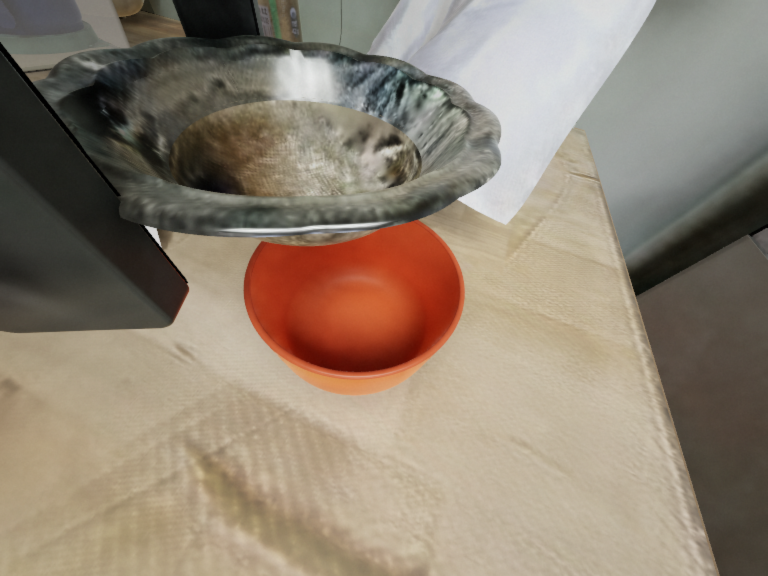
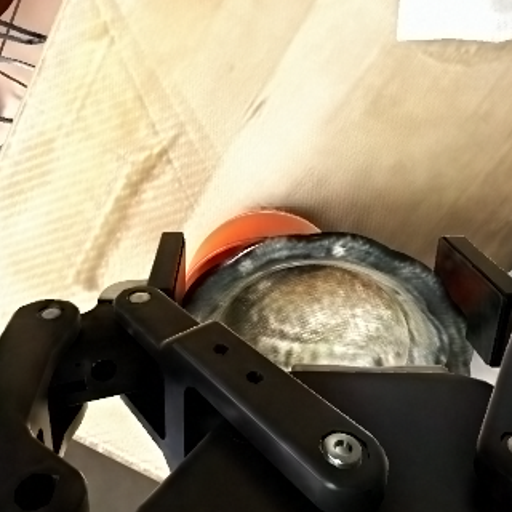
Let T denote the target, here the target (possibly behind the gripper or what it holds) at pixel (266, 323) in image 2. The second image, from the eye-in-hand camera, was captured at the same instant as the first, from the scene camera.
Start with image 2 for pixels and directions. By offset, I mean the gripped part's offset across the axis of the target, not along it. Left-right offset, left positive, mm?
-15 mm
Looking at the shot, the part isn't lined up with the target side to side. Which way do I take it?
Left
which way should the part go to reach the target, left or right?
left
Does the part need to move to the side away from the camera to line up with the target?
Yes
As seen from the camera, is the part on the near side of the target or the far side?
near
